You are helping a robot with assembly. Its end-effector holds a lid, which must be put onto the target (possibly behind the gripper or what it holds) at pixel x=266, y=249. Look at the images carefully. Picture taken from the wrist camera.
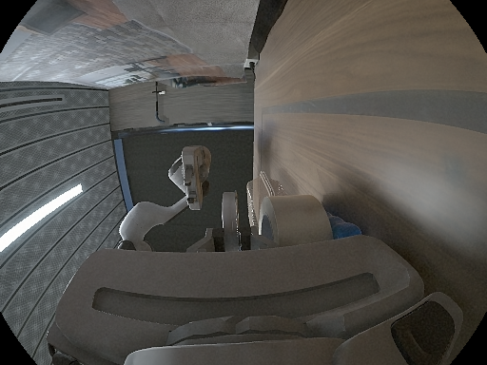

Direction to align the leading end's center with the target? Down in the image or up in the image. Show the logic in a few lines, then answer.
Leading end at [238, 230], target at [266, 249]
Gap along the axis ≈ 28.9 mm
Pushed straight on, it lands at [265, 229]
Its miss has a component of 20.4 px up in the image
Scale that way ≈ 0.92 px/mm
Offset = 20.4 / 0.92 = 22.2 mm
Answer: Down
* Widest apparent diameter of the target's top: 107 px
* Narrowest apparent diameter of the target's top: 20 px
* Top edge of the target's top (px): [263, 197]
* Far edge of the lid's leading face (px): [237, 232]
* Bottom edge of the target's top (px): [268, 300]
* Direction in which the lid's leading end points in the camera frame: [1.00, -0.04, 0.07]
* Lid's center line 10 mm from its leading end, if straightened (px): [229, 231]
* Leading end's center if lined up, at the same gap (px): [239, 251]
